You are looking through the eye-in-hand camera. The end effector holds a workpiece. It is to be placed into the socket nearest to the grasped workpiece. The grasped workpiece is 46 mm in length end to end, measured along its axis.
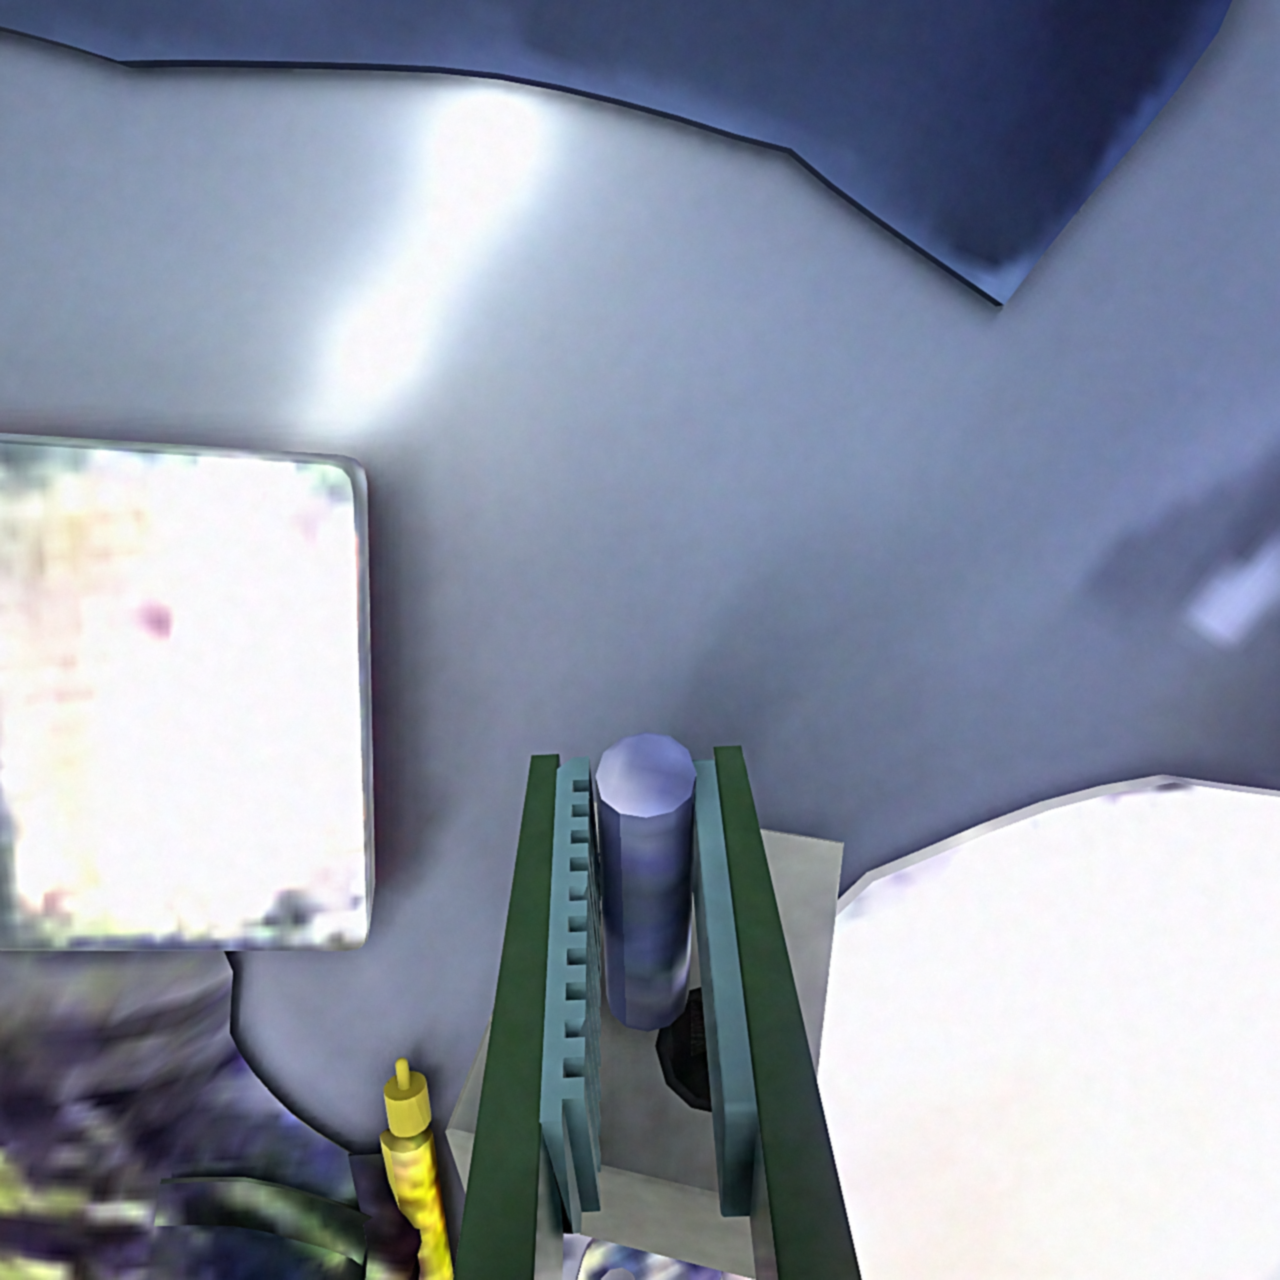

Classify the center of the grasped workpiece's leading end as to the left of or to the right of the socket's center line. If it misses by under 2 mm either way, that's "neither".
Left
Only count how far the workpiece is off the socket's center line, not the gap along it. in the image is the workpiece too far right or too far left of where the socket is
too far left
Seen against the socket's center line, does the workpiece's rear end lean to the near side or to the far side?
Far side
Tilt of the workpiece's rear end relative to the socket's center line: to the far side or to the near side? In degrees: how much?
4 deg to the far side
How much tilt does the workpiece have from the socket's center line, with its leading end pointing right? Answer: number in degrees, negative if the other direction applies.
-1
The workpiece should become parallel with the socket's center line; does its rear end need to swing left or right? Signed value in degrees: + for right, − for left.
-1
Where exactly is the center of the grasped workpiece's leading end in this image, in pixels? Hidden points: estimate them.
[647, 996]
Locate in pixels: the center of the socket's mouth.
[720, 1045]
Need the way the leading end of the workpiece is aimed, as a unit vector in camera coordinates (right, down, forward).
[0.02, 0.81, 0.58]
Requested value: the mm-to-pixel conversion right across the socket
6.4
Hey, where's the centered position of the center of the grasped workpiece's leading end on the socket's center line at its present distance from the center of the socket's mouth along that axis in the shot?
[721, 994]
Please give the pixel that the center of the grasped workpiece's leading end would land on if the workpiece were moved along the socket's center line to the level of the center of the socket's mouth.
[650, 1047]
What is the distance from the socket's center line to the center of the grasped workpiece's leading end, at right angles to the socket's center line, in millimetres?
10.9
